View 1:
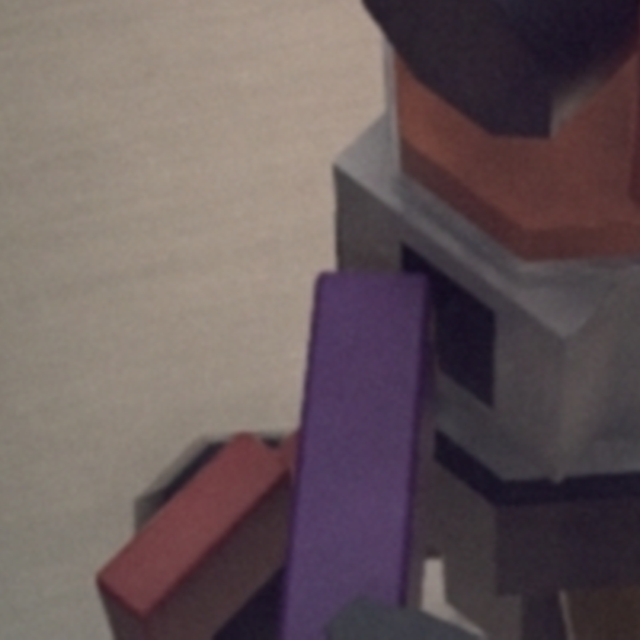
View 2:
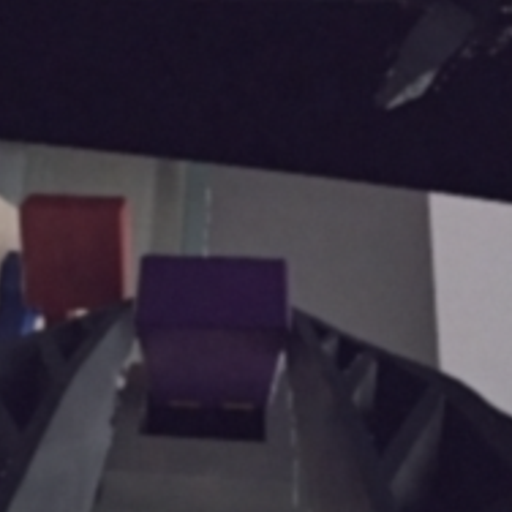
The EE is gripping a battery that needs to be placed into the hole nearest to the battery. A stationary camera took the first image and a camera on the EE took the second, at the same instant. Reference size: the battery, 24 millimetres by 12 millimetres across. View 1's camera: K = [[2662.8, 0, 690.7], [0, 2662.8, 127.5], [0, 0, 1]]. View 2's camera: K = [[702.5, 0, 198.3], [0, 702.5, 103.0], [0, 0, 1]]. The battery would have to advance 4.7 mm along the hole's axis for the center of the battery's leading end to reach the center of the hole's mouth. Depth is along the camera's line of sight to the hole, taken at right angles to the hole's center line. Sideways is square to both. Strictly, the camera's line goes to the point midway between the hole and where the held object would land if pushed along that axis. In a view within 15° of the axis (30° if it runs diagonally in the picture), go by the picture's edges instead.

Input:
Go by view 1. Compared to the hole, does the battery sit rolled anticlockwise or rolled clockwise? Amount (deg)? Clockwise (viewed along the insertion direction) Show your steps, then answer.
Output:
Across its leading end, its midline runs from [324, 321] to [436, 325]
Matched to the hole, that would run from [324, 320] to [436, 326]
So it's rolled about 2° anticlockwise
Final answer: anticlockwise, 2°

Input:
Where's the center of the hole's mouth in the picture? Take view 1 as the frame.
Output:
[448, 329]

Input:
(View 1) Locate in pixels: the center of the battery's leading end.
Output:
[380, 323]

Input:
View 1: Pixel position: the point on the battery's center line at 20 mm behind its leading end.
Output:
[364, 493]

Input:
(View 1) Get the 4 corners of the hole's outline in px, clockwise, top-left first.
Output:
[398, 237], [496, 311], [495, 416], [404, 346]

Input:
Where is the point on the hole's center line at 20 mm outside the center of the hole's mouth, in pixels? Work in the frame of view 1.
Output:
[321, 459]

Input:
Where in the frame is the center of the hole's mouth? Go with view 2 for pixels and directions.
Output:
[203, 415]

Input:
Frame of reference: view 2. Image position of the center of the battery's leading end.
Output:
[212, 378]

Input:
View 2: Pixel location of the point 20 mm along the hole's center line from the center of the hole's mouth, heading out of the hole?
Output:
[204, 330]

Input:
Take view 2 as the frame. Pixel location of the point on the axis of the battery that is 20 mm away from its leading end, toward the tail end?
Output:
[212, 348]

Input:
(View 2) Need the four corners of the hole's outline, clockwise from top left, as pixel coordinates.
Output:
[146, 389], [265, 396], [266, 443], [136, 435]

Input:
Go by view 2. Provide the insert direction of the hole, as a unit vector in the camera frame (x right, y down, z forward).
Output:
[-0.01, 0.96, 0.28]

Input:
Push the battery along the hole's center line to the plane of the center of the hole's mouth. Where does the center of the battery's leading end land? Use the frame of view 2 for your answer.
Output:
[212, 397]

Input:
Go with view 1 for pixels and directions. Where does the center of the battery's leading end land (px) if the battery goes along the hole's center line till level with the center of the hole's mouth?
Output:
[409, 293]

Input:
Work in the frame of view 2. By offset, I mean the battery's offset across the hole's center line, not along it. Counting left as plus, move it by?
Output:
1.8 mm
